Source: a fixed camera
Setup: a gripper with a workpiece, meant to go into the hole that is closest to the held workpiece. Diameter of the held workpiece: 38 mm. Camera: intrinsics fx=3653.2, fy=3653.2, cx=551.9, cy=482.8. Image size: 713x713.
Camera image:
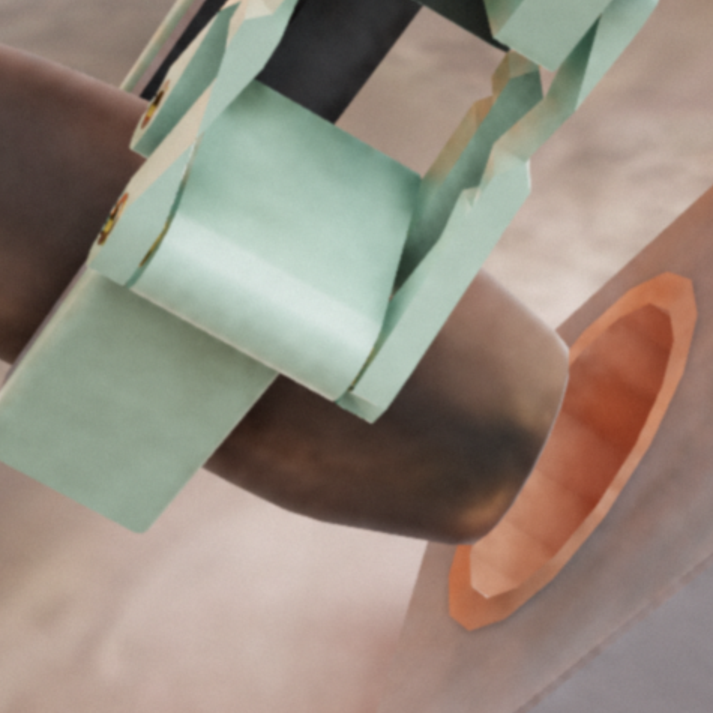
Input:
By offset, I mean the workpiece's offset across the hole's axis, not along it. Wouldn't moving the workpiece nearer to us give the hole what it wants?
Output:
No
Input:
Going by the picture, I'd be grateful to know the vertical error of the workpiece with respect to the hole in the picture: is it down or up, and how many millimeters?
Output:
Down, 2.9 mm
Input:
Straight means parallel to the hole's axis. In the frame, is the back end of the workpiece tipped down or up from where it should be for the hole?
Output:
down
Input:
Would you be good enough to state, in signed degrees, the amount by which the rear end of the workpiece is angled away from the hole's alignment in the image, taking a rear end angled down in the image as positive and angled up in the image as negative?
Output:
+7°
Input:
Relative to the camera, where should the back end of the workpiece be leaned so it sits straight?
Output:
Toward the camera
